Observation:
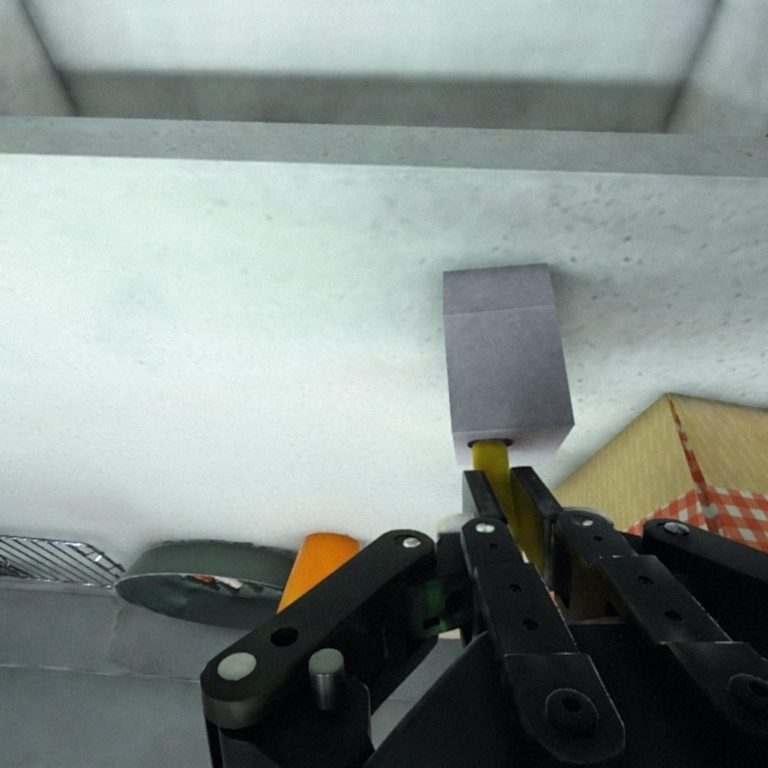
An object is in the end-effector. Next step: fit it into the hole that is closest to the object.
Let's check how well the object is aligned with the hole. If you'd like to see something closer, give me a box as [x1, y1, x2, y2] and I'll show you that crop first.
[430, 420, 530, 520]
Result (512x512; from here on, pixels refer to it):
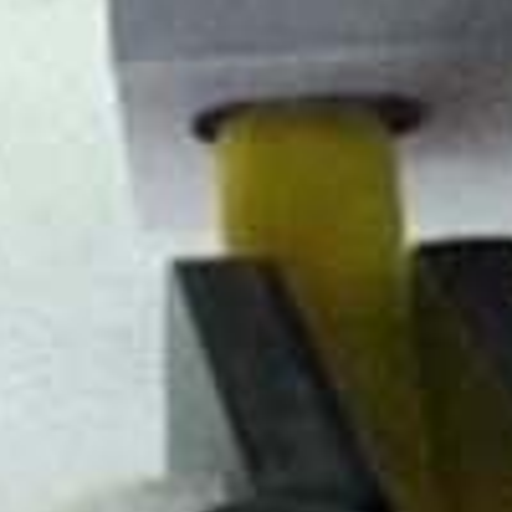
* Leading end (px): (302, 122)
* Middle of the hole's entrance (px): (308, 122)
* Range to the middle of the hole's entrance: 18.5 cm
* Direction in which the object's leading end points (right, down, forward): [0.01, -0.88, 0.48]
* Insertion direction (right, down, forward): [-0.02, -0.93, 0.35]
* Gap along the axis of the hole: 0 mm
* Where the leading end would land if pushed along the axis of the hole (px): (301, 116)

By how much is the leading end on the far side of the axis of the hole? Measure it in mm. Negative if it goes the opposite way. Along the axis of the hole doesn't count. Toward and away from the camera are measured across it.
-2

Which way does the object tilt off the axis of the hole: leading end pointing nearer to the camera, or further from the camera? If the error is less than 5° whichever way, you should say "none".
Further

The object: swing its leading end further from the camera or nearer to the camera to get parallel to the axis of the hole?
Nearer
